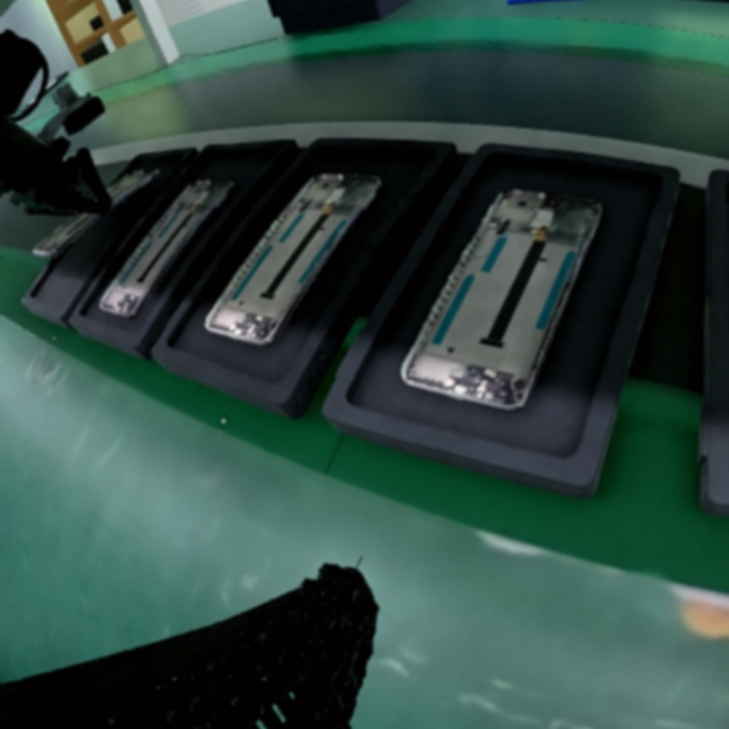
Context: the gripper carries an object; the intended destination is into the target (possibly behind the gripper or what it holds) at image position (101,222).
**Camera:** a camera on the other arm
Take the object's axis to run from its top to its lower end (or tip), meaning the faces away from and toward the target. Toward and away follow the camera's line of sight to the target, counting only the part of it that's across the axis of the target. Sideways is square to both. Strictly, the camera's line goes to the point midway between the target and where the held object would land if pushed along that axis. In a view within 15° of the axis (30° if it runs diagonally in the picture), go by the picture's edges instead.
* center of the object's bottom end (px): [96, 212]
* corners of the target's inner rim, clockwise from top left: [135, 158], [187, 152], [63, 309], [28, 296]
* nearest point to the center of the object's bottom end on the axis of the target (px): [91, 210]
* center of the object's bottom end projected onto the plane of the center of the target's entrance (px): [106, 225]
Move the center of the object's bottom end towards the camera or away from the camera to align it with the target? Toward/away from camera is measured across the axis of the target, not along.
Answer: away
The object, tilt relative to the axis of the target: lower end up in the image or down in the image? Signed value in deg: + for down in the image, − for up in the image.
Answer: 13
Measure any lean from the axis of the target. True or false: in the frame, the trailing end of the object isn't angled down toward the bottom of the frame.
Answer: True
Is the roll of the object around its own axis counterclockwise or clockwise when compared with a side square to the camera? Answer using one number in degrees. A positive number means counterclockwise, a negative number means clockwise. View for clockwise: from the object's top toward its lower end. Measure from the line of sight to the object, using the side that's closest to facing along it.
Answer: 22
